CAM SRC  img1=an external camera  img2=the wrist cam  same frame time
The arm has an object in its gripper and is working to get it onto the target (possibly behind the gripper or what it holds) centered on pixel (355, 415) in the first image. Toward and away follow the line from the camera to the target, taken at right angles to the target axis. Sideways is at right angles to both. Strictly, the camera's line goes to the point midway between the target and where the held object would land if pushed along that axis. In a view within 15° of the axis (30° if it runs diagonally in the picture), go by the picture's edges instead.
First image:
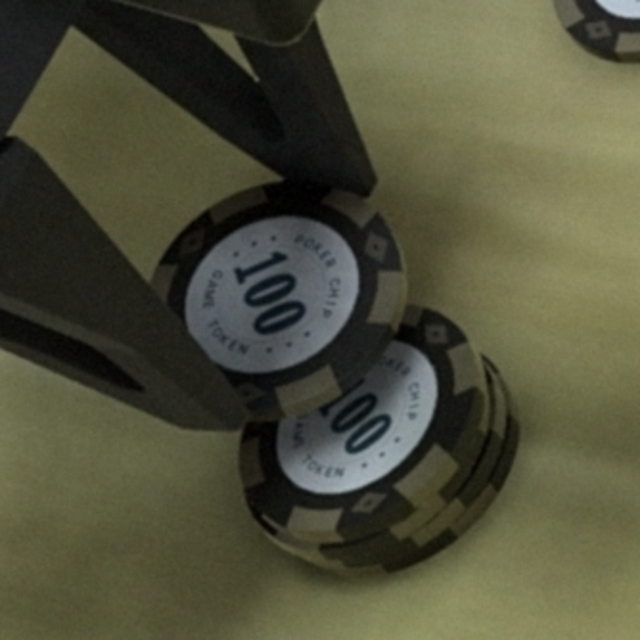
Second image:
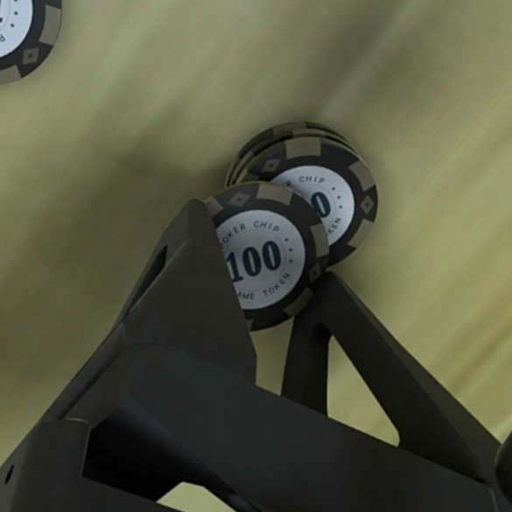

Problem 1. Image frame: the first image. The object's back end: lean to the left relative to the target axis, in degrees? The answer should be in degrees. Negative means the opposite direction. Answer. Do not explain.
-7

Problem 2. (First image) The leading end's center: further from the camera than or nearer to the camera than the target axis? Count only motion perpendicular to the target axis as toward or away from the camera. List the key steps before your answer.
The first image: leading end at (277, 305), target at (355, 415)
The second image: leading end at (251, 256), target at (305, 211)
Let g be the gap along the axis, d the offset away from the first image's camera, and s the offset to the right in the first image
s ≈ 2.1 mm
In the first image it looks 20.0 mm out along the axis: 0.72 g + 0.69 d = 20.0
In the second image it looks -16.9 mm across the axis (right is positive): -0.99 d - 0.13 s = -16.9
Solving: g = 11.7 mm, d = 16.8 mm
Answer: further

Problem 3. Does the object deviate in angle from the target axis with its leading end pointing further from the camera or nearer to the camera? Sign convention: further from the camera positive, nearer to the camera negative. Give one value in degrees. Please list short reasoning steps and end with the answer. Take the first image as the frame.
If it were straight, the object would be seen about 48° from end-on
It's seen about 37° from end-on
Its back end leans 48 - 37 = 11° nearer to the camera, so its leading end points further from the camera
Answer: 11
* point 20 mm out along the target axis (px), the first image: (289, 340)
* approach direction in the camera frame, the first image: [0.49, 0.55, 0.68]
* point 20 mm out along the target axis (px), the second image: (319, 250)
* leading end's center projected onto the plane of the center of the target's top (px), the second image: (246, 234)
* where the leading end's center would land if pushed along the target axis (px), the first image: (315, 348)
